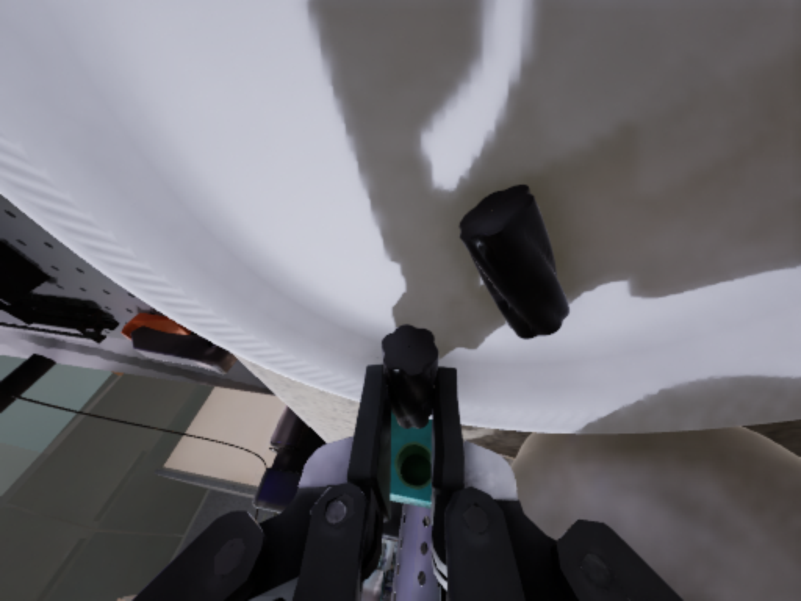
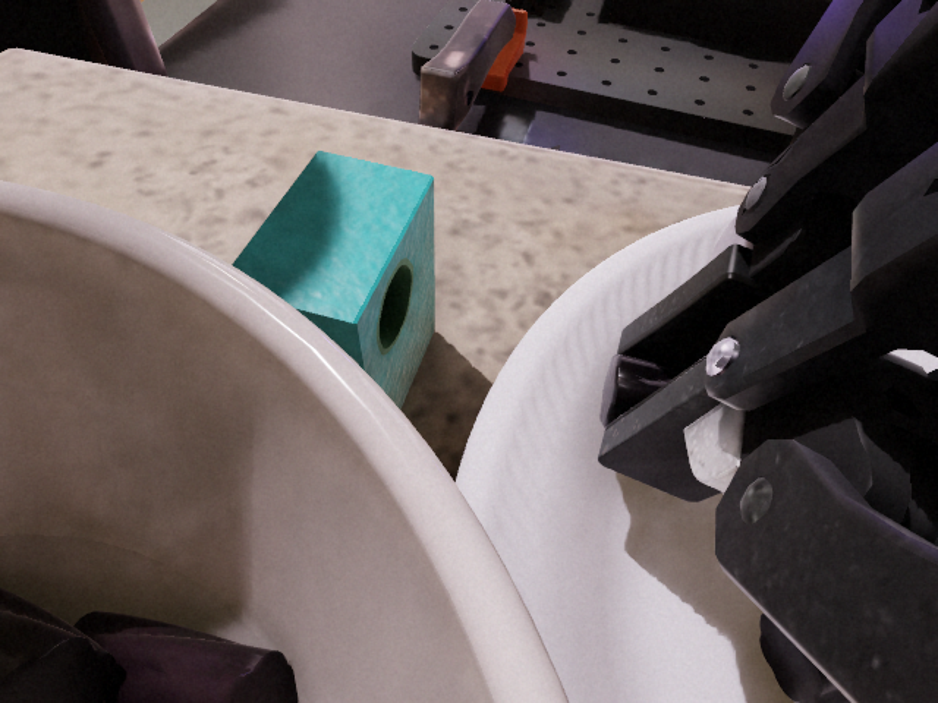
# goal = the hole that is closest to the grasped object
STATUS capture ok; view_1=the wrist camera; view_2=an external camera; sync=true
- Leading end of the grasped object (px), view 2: (604, 388)
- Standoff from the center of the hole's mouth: 42.6 mm
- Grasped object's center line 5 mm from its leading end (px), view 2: (630, 395)
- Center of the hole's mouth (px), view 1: (415, 464)
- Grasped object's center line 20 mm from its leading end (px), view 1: (409, 384)
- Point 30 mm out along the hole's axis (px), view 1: (412, 446)
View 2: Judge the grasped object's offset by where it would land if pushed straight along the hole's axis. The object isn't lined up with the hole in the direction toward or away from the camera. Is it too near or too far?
Too far
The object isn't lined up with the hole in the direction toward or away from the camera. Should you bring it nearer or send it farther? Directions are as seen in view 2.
Nearer
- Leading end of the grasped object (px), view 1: (412, 409)
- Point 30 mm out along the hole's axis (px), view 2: (548, 345)
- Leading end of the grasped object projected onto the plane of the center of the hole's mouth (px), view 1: (416, 441)
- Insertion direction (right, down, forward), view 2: [-0.96, -0.25, 0.14]
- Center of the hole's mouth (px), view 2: (395, 307)
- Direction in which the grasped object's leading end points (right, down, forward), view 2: [-0.96, -0.27, 0.12]
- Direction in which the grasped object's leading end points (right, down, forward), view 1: [0.07, 0.69, 0.72]
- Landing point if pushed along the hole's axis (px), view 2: (399, 335)
